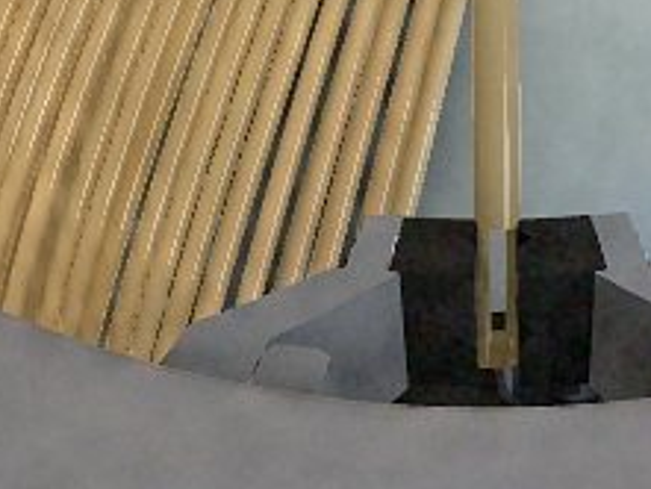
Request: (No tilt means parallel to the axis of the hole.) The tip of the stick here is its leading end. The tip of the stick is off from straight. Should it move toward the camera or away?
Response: away

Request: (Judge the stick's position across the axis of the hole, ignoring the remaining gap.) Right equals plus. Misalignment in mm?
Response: -6.6 mm

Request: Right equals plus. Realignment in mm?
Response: 6.6 mm
